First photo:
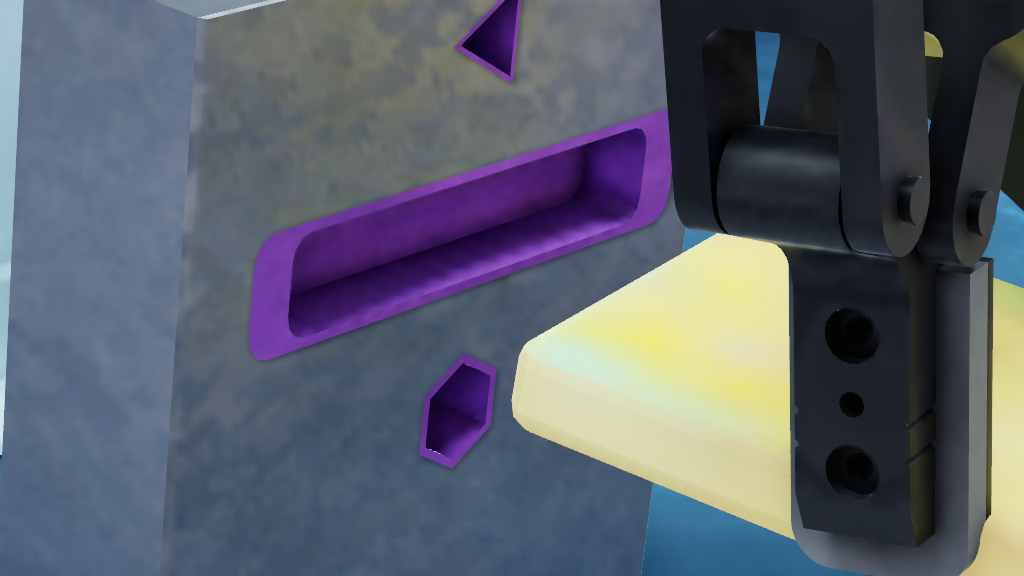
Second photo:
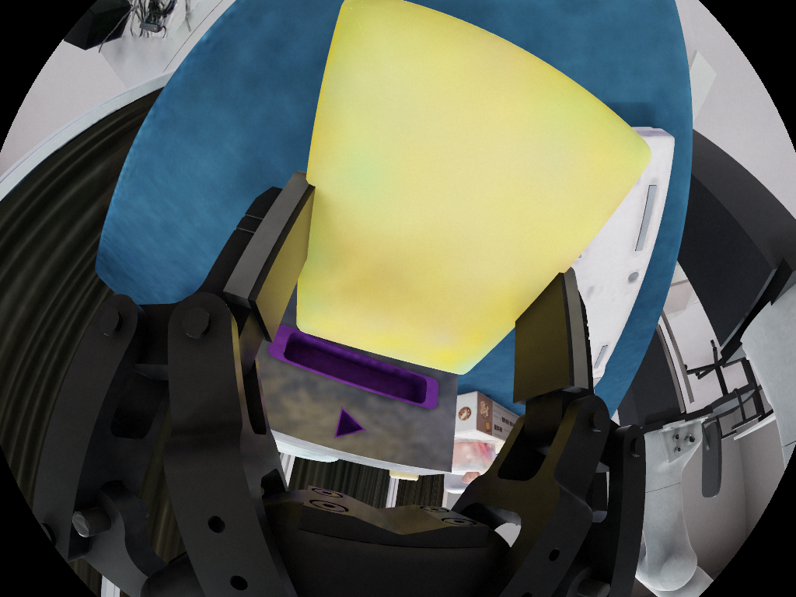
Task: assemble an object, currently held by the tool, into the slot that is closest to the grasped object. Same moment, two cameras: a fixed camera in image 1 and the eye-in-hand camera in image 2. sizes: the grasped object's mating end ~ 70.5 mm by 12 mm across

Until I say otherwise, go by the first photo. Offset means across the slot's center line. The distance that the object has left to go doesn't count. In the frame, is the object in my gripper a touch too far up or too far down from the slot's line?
down

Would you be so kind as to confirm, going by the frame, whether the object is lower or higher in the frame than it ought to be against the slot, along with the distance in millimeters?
Lower, 0.9 mm

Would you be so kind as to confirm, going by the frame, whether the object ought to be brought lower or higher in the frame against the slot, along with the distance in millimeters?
Higher, 0.9 mm

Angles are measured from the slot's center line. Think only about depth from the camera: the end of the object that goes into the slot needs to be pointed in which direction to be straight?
Away from the camera

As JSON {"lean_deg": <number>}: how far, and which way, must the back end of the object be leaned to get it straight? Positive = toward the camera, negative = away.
{"lean_deg": 9}
